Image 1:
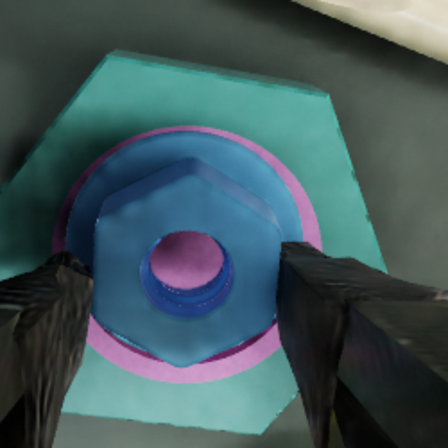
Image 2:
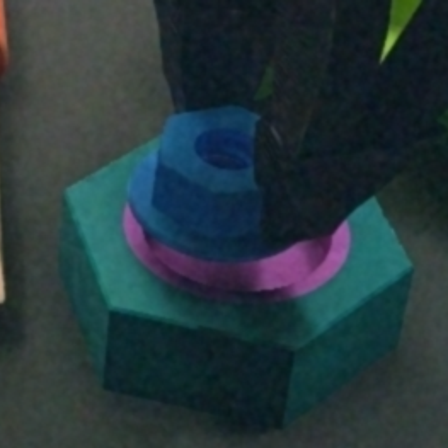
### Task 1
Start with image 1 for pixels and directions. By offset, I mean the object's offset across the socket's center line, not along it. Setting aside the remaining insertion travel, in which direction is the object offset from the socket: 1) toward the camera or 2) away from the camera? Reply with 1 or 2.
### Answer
1
